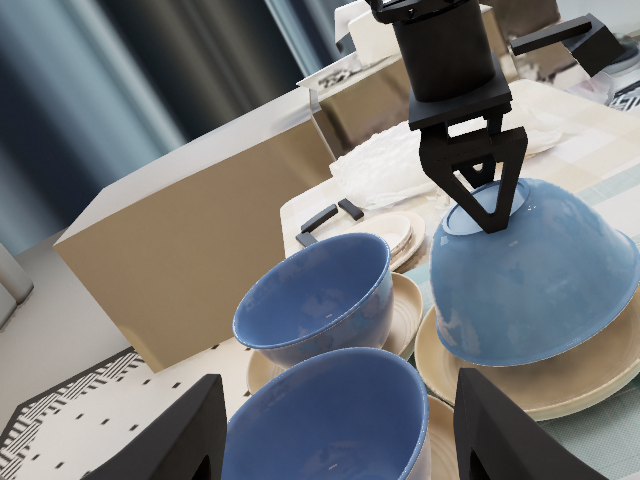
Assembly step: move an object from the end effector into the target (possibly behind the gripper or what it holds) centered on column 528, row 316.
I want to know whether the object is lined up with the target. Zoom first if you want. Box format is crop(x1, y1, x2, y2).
crop(280, 110, 640, 470)
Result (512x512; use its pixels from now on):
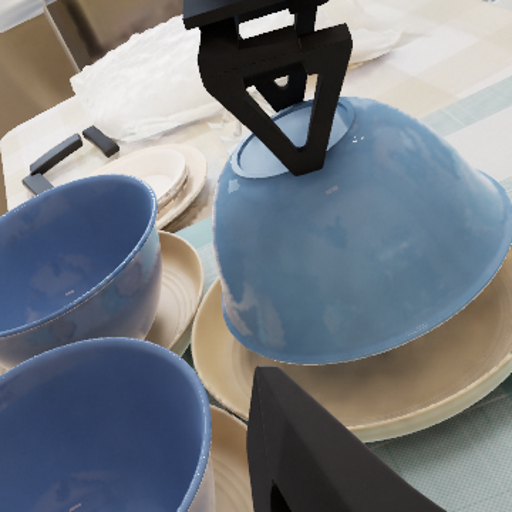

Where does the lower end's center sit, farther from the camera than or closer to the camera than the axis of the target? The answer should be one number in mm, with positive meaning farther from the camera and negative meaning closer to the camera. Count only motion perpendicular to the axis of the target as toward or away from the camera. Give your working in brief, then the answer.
Lower end at [356, 255], target at [352, 294]
Gap along the axis ≈ 11.7 mm
Pushed straight in, it lands at [363, 270]
Its miss has a component of 18.9 px farther from the camera
Scale that way ≈ 1.08 px/mm
Offset = 18.9 / 1.08 = 17.5 mm
=> 17.5

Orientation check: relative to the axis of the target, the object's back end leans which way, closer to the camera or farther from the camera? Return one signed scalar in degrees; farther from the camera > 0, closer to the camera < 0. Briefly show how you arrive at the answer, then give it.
If it were straight, the object would be seen about 54° from end-on
It's seen about 55° from end-on
Its back end leans 55 - 54 = 1° farther from the camera, so its lower end points closer to the camera
=> 1

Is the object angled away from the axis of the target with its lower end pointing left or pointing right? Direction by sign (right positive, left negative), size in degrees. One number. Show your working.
Lower end at [356, 255]
50 mm back along its center line: [320, 189]
If it were straight, that would be at [327, 186]
The difference has a component of 7.8 px left
At about 1.87 px/mm, that's 7.8 / 1.87 = 4.2 mm
Its back end leans asin(4.2 / 50) = 5° that way, so its lower end points right
=> 5

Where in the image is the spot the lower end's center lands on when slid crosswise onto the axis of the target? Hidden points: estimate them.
[346, 278]

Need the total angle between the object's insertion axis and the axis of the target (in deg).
5
